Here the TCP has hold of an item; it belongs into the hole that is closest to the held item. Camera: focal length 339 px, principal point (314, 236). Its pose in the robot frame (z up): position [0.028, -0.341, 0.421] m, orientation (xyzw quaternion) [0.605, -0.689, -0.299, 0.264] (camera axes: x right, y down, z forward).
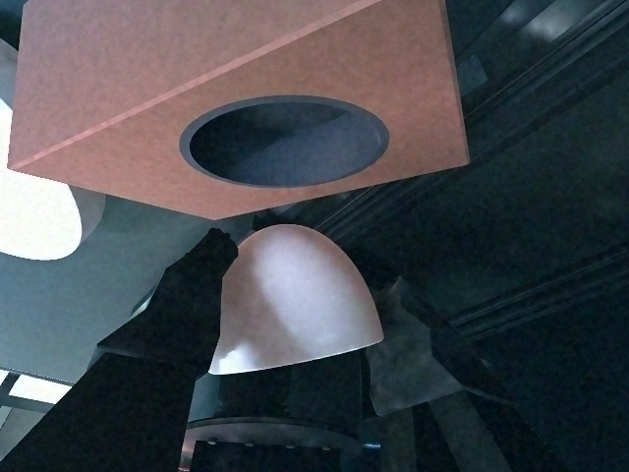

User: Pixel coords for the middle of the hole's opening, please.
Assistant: (287, 155)
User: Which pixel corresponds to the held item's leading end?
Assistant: (277, 227)
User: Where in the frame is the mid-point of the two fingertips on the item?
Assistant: (311, 259)
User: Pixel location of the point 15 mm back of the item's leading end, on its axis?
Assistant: (287, 290)
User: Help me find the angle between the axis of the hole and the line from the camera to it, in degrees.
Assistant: 66
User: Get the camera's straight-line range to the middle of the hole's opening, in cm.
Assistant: 7.5 cm
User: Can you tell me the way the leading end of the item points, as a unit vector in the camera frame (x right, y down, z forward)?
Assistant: [-0.18, -0.95, 0.24]
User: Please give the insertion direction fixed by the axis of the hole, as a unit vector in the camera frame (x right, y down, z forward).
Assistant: [-0.07, -0.98, 0.18]
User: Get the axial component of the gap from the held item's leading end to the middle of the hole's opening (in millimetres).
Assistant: 13.3
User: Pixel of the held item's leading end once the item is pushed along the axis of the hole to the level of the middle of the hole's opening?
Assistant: (275, 174)
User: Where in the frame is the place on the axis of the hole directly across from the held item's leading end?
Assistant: (290, 215)
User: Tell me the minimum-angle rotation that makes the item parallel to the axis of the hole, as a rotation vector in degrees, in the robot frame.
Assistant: [-6, -3, -4]
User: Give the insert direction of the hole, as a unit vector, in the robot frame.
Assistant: [0.54, 0.00, -0.84]
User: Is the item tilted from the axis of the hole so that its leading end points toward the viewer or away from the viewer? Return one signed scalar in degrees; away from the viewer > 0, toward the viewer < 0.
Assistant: 4
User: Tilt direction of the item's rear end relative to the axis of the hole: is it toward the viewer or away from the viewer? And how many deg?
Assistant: 4° toward
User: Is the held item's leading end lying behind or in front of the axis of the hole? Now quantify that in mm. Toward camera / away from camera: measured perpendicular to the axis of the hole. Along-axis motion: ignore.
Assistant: 11.1 mm behind
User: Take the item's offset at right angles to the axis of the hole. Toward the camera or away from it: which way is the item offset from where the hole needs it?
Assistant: Away
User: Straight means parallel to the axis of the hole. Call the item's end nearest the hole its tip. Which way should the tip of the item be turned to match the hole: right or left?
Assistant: Right
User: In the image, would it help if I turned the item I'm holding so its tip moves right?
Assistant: Yes
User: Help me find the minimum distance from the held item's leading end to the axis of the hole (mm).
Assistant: 11.5
